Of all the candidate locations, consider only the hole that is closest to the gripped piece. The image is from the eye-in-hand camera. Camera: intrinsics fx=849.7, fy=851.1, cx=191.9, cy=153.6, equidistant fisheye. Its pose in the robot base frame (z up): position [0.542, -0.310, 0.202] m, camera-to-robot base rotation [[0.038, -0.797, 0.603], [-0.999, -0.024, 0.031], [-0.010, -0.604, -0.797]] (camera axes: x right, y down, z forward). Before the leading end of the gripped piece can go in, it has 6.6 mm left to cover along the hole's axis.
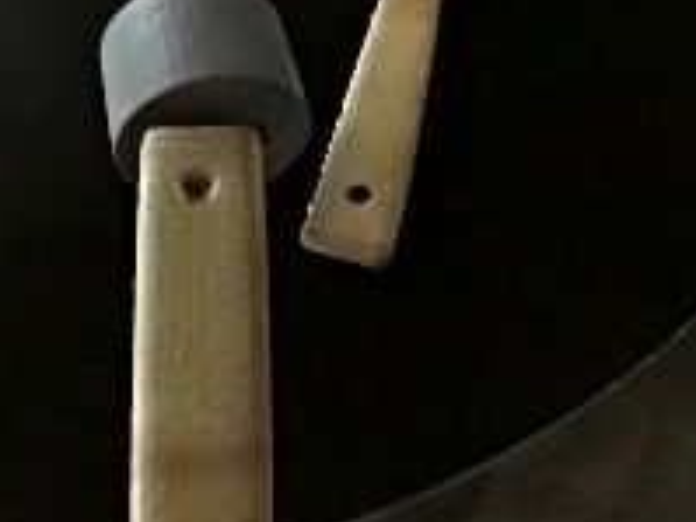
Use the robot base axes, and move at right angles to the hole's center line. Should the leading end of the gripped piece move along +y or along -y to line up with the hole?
-y
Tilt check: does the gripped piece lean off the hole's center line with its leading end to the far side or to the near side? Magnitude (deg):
far side, 2 degrees
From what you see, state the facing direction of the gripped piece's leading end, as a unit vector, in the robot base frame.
[1.00, 0.03, 0.00]
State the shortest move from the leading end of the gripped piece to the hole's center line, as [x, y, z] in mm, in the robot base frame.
[0.8, -4.1, -12.9]
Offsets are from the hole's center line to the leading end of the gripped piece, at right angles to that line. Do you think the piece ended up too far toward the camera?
Yes
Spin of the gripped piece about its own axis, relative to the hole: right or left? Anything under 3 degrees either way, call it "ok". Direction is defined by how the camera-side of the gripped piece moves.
ok
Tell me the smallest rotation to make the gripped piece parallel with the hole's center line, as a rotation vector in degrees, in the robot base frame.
[0, 0, 10]
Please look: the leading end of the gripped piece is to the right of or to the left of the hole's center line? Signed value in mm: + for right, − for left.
-2
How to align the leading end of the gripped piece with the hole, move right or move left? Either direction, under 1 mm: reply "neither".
right
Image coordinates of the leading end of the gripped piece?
[200, 133]
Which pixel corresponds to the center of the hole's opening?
[213, 144]
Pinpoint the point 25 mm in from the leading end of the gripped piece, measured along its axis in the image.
[200, 231]
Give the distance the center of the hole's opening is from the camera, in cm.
20.0 cm
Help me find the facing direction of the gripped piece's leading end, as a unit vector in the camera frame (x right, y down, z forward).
[0.01, -0.80, 0.61]
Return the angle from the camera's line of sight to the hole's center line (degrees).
53 degrees
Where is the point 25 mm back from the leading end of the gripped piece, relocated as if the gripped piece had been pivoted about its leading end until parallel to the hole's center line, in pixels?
[221, 230]
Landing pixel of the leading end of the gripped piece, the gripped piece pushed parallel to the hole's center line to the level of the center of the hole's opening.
[195, 110]
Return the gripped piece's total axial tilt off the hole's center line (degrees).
10 degrees
